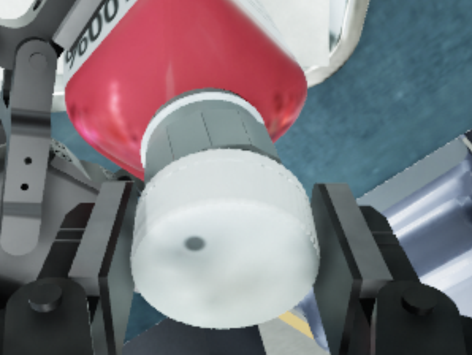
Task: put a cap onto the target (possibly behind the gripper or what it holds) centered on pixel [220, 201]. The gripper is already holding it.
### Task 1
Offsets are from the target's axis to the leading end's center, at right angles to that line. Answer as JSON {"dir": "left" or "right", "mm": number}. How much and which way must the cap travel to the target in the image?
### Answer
{"dir": "right", "mm": 0.7}
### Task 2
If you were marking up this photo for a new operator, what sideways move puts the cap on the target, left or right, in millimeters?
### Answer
Right, 0.7 mm
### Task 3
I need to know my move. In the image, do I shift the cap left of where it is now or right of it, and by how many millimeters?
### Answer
Right of it, 0.7 mm
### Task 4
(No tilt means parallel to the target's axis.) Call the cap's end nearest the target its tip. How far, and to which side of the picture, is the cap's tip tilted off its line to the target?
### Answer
8.9° to the right
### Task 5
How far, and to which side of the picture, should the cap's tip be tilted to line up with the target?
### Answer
8.9° to the left
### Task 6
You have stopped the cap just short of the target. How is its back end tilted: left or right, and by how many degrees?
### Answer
Left, 8.9°
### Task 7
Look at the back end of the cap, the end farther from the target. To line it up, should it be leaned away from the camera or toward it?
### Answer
Away
